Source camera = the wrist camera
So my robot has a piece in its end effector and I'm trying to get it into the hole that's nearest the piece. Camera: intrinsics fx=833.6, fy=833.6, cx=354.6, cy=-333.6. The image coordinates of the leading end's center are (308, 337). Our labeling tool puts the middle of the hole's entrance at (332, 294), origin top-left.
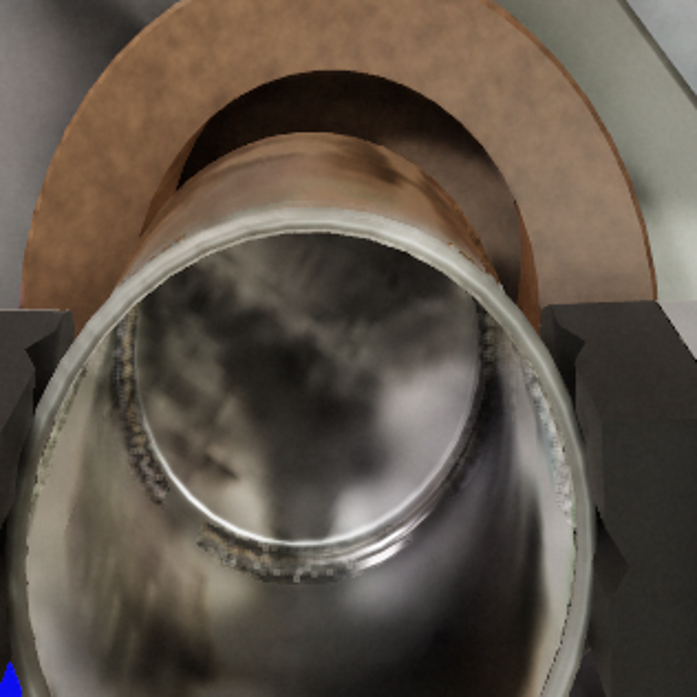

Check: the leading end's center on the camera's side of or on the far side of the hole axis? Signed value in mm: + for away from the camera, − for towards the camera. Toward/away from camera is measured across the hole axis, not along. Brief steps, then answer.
Leading end at (308, 337), hole at (332, 294)
Gap along the axis ≈ 3.4 mm
Pushed straight in, it lands at (312, 321)
Its miss has a component of 31.6 px away from the camera
Scale that way ≈ 11.18 px/mm
Offset = 31.6 / 11.18 = 2.8 mm
So: 2.8
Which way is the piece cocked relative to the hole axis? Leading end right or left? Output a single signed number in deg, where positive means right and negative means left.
-7
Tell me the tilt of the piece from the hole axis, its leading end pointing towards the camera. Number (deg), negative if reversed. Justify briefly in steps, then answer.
If it were straight, the piece would be seen about 23° from end-on
It's seen about 28° from end-on
Its rear end leans 28 - 23 = 5° away from the camera, so its leading end points towards the camera
So: 5
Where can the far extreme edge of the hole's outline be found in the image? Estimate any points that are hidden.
(280, 543)
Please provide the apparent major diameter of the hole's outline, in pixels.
482
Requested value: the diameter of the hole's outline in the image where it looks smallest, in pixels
408
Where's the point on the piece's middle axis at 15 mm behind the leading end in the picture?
(305, 448)
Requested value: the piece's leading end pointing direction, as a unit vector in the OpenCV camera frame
[-0.04, 0.18, 0.98]
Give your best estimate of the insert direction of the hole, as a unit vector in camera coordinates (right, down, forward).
[0.06, 0.28, 0.96]
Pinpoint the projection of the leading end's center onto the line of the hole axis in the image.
(329, 309)
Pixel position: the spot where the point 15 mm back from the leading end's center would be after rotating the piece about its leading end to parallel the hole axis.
(288, 425)
